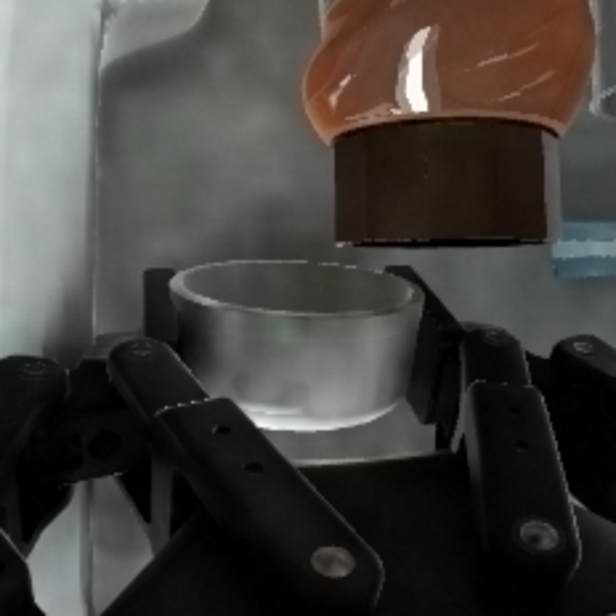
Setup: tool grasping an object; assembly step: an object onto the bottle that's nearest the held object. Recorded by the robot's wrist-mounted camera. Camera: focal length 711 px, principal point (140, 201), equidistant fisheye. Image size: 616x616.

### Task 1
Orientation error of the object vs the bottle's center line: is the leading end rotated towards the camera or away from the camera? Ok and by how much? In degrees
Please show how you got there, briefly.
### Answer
If it were straight, the object would be seen about 91° from end-on
It's seen about 102° from end-on
Its tail end leans 102 - 91 = 11° away from the camera, so its leading end points towards the camera
Final answer: Towards, 11°

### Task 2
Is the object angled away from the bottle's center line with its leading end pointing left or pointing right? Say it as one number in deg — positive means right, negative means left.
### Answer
3

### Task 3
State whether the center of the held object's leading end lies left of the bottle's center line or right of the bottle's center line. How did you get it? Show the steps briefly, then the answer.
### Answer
Leading end at (297, 283), bottle at (446, 245)
Gap along the axis ≈ 7.9 mm
Pushed straight on, it lands at (297, 245)
Its miss has a component of 149.2 px left
Scale that way ≈ 4.75 px/mm
Offset = 149.2 / 4.75 = 31.4 mm
Final answer: Left
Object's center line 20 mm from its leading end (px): (291, 372)
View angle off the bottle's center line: 88°
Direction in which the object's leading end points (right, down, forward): [0.02, -0.99, -0.10]
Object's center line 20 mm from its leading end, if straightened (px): (294, 377)
